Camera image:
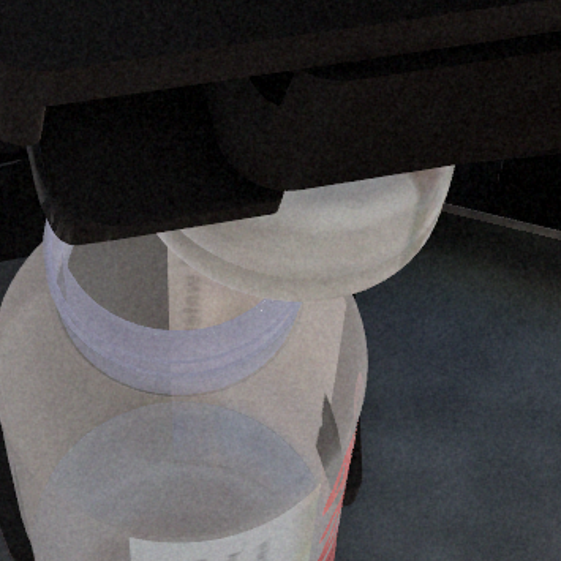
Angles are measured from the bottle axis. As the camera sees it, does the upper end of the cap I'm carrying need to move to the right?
No
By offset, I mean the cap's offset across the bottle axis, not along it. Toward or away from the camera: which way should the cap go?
Toward the camera
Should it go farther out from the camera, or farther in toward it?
Farther in toward the camera, 5 mm.
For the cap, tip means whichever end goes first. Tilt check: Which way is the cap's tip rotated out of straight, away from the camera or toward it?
The tip is rotated 2° toward the camera.
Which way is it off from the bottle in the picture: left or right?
Right
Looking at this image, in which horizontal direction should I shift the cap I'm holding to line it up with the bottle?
To the left.
